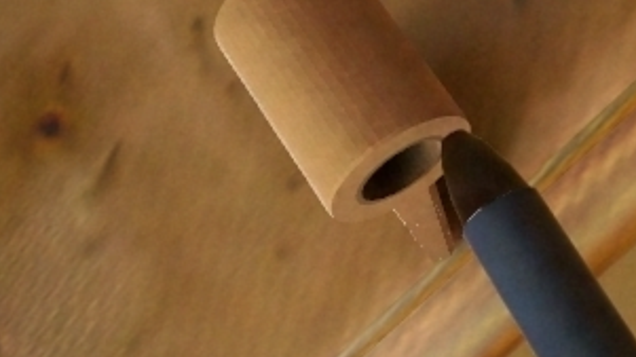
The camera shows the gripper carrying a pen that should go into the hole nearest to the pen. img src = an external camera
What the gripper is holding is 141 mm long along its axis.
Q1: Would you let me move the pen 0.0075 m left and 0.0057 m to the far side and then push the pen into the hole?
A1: No. Swing the pen's back end 4 degrees right and 9 degrees to the far side, pivoting on its leading end. Then make that move, and guide it straight in.
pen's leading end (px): (452, 136)
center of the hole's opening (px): (402, 170)
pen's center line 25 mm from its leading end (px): (554, 299)
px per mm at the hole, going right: 7.9
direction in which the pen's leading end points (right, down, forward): [-0.49, -0.71, 0.51]
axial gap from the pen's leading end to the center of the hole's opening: 0.0024 m
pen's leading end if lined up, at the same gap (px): (412, 185)
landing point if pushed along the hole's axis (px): (441, 121)
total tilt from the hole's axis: 10 degrees
